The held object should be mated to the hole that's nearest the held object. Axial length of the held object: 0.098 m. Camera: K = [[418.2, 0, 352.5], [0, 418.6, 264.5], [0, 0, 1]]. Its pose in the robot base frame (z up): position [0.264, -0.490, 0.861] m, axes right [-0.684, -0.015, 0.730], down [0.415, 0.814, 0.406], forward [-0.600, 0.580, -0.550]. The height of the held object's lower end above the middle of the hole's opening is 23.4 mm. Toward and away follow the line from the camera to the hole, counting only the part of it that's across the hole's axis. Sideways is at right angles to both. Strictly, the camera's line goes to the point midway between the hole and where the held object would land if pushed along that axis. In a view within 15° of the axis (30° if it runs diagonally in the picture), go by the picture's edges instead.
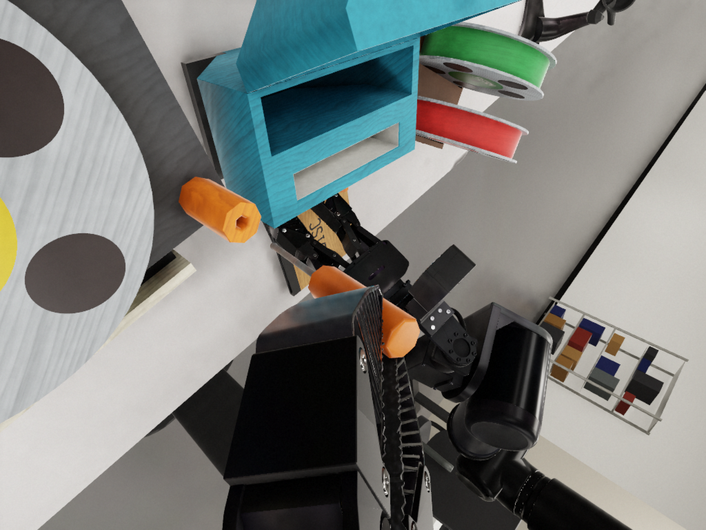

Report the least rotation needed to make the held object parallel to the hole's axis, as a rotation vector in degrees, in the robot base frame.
[-9, -11, 0]
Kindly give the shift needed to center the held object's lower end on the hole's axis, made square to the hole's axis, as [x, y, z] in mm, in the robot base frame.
[0.5, -3.1, 0.0]
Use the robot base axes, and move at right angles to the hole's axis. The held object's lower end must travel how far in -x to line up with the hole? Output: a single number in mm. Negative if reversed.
-0.5
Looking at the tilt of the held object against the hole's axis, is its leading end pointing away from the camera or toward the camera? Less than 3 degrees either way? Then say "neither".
away
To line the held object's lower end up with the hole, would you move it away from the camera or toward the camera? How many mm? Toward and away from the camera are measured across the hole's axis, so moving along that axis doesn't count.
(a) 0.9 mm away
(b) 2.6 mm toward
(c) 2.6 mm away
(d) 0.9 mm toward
b
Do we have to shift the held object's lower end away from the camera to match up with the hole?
no
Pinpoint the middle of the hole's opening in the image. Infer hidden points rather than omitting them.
(242, 223)
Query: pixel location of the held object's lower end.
(272, 245)
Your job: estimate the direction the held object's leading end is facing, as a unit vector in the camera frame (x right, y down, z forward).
[-0.57, -0.34, 0.74]
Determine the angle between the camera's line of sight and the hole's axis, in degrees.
41 degrees
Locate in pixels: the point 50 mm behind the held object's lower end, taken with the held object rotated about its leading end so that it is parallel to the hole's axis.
(345, 289)
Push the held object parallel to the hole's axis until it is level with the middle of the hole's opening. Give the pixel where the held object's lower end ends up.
(244, 228)
